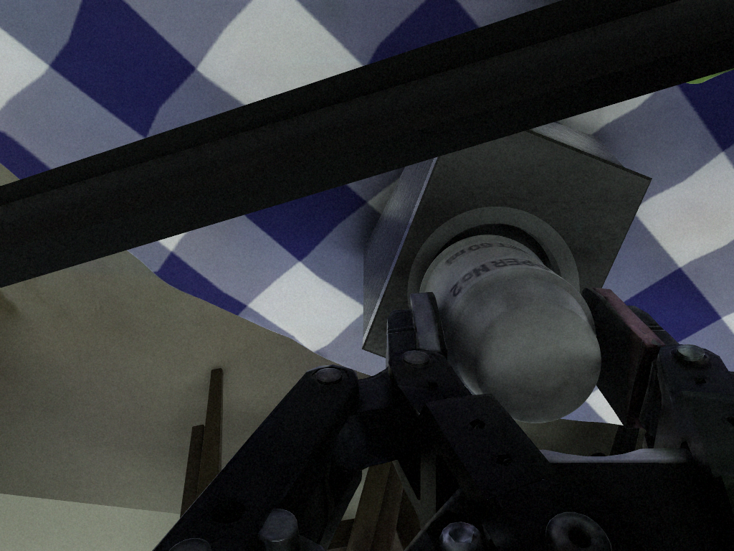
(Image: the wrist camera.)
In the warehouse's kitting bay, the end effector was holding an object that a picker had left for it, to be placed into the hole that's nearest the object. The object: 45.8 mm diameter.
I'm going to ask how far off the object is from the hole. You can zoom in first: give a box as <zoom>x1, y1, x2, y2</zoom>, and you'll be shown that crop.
<zoom>350, 150, 620, 420</zoom>
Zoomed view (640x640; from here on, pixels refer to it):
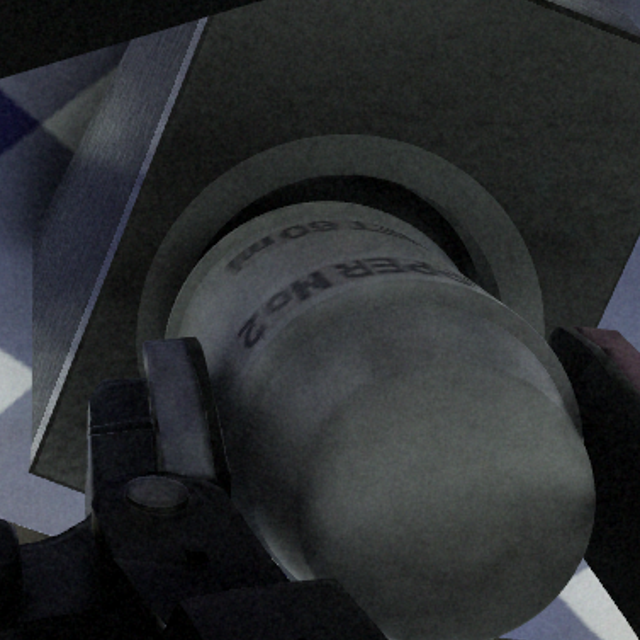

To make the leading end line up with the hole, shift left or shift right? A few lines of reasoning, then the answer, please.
Leading end at [320, 358], hole at [339, 338]
Gap along the axis ≈ 1.2 mm
Pushed straight in, it lands at [319, 357]
Its miss has a component of 19.3 px left
Scale that way ≈ 6.91 px/mm
Offset = 19.3 / 6.91 = 2.8 mm
So: right

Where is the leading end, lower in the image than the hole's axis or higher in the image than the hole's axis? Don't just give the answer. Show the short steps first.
Leading end at [320, 358], hole at [339, 338]
Gap along the axis ≈ 1.2 mm
Pushed straight in, it lands at [319, 357]
Its miss has a component of 18.8 px toward the bottom of the picture
Scale that way ≈ 6.76 px/mm
Offset = 18.8 / 6.76 = 2.8 mm
So: lower

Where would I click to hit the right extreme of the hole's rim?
[504, 339]

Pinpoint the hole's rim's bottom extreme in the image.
[333, 496]

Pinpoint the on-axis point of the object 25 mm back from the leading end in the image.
[355, 400]

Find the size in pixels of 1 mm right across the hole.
6.9

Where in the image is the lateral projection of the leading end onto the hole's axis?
[340, 340]

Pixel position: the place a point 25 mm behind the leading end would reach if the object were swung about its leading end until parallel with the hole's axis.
[355, 399]
